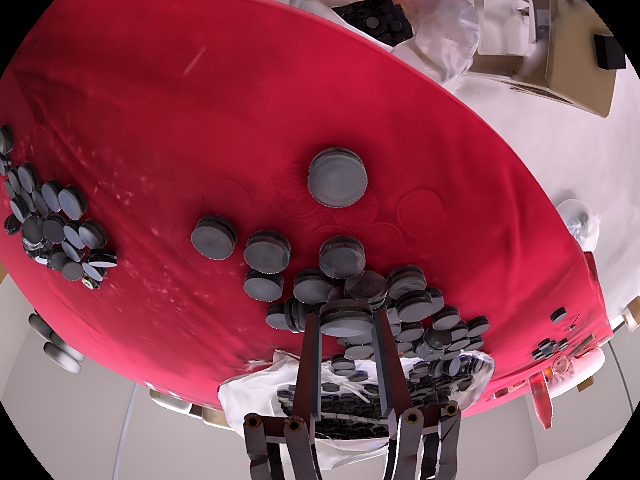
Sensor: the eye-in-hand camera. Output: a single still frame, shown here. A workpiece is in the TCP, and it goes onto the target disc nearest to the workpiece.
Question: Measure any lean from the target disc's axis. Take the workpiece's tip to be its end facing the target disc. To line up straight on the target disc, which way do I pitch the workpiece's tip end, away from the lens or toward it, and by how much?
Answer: Away from the lens, 9°
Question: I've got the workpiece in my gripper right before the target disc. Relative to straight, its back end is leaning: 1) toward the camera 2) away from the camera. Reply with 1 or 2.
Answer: 2
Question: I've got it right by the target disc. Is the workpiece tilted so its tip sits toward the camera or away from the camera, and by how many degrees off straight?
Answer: Tip toward the camera, 9°
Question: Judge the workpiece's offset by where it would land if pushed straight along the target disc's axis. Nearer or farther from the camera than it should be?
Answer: farther
